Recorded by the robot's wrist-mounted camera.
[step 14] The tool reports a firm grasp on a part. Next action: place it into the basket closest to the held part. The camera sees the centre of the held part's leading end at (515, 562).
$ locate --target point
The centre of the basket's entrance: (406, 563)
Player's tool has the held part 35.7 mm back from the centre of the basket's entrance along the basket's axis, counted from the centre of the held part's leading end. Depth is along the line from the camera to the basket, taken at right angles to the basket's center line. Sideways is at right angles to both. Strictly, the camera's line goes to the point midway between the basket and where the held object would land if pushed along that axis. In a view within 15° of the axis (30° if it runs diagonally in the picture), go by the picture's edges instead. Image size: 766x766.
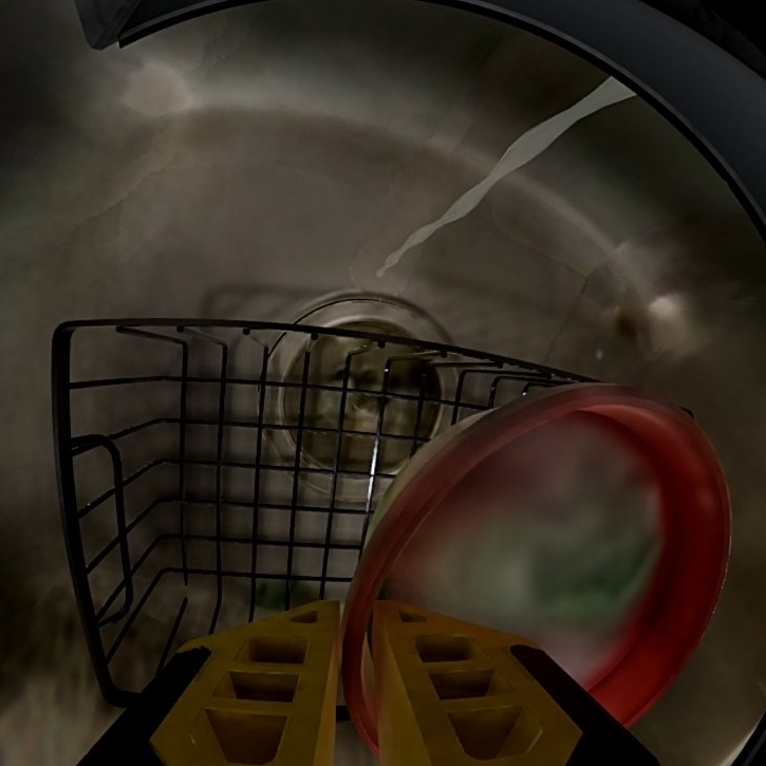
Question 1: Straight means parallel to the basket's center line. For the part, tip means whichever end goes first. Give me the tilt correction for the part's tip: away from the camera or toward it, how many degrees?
Toward the camera, 4°
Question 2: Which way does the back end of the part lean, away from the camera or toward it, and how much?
Toward the camera, 4 degrees.
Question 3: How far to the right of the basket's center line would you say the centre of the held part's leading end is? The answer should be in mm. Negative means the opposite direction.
31
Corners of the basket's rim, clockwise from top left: (70, 327), (679, 411), (580, 681), (113, 689)
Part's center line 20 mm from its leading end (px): (545, 592)
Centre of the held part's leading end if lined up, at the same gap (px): (433, 617)
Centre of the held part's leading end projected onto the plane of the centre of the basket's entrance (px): (473, 518)
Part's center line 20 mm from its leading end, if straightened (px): (547, 596)
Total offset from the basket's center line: 32 mm
